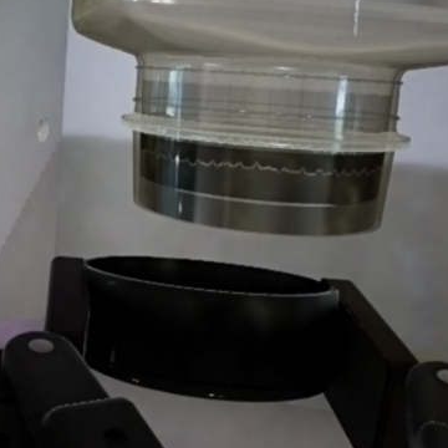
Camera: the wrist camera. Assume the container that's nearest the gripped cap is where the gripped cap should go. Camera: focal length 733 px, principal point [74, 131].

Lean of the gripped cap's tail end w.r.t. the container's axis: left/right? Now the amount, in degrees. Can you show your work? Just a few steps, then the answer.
Leading end at [205, 272]
10 mm back along its center line: [201, 319]
If it were straight, that would be at [201, 317]
The difference has a component of 0.4 px right
At about 4.71 px/mm, that's 0.4 / 4.71 = 0.1 mm
Its tail end leans asin(0.1 / 10) = 1° that way, so its leading end points left
So: right, 1°
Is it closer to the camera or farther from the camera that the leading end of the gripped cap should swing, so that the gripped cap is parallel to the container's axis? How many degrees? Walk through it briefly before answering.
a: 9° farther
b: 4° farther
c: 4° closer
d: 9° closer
Leading end at [205, 272]
10 mm back along its center line: [201, 319]
If it were straight, that would be at [201, 317]
The difference has a component of 2.2 px closer to the camera
At about 1.5 px/mm, that's 2.2 / 1.5 = 1.5 mm
Its tail end leans asin(1.5 / 10) = 9° that way, so its leading end points farther from the camera
So: d
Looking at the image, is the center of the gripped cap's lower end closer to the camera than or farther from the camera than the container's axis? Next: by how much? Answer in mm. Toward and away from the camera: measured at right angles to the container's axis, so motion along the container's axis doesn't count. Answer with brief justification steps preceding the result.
Leading end at [205, 272], container at [252, 209]
Gap along the axis ≈ 16.0 mm
Pushed straight on, it lands at [210, 200]
Its miss has a component of 5.0 px farther from the camera
Scale that way ≈ 0.81 px/mm
Offset = 5.0 / 0.81 = 6.2 mm
So: farther, 6.2 mm
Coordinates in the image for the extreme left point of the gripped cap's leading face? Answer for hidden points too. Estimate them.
[81, 259]
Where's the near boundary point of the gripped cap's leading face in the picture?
[199, 290]
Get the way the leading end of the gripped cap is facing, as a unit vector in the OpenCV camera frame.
[0.08, -0.99, 0.06]
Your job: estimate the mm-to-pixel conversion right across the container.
5.1
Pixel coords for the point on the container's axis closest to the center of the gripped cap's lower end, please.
[246, 285]
